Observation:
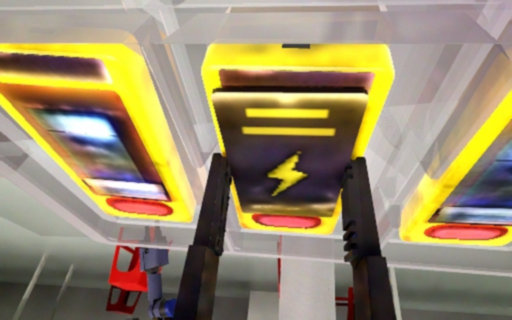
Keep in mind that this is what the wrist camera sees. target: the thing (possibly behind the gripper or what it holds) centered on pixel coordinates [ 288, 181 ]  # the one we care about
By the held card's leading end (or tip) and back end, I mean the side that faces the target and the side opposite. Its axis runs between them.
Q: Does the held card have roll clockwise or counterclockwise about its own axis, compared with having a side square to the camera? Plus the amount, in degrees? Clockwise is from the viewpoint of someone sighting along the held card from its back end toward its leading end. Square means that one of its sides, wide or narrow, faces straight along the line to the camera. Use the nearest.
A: 1 deg counterclockwise
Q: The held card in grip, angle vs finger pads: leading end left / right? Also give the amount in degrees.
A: Can't tell exactly from this view: somewhere between 35 deg left and 14 deg right. A closer look or another angle would help.
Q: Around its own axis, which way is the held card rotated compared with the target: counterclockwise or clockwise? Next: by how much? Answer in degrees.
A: 1 deg counterclockwise
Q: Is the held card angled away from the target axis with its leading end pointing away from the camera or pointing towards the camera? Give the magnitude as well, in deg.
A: 0 deg
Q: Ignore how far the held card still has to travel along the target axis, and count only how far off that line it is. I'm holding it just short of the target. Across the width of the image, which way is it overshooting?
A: To the left.
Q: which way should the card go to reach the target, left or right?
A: right
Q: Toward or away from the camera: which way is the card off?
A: Toward the camera
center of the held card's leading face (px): [287, 167]
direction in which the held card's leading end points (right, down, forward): [0.09, -0.83, 0.56]
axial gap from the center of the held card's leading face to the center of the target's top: 1.5 mm
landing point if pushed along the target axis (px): [287, 164]
